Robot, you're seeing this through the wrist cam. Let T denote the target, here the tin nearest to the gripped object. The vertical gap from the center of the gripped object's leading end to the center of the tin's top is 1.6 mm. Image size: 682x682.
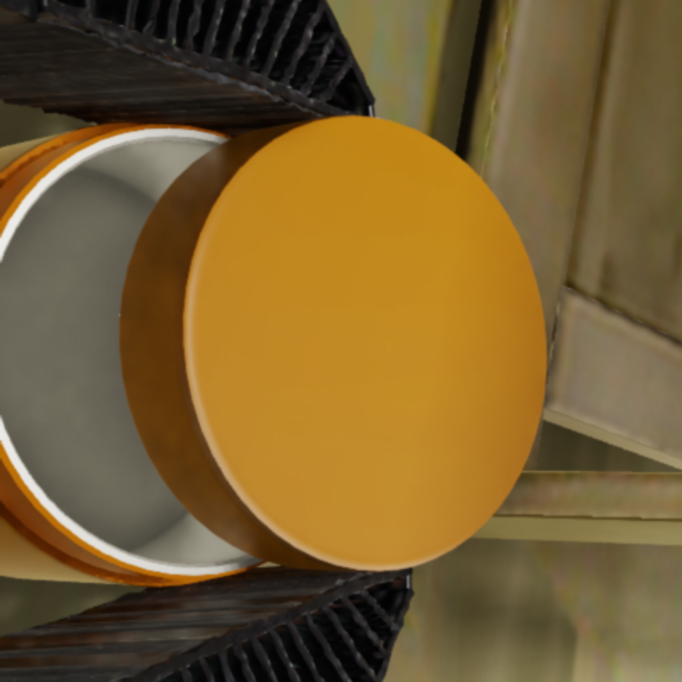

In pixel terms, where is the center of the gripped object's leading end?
(324, 348)

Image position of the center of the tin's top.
(204, 352)

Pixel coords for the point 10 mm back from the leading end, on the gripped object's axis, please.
(383, 345)

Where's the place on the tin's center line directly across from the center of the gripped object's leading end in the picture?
(213, 352)

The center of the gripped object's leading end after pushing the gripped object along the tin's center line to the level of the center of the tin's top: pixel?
(315, 349)

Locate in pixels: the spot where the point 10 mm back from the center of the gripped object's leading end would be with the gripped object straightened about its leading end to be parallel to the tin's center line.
(382, 344)

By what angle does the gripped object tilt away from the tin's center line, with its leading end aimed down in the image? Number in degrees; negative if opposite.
-0.6

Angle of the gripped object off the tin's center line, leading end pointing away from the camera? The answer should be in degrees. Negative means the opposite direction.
0.0

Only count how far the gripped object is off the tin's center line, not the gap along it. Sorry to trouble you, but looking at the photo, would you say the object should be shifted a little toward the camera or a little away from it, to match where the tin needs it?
toward
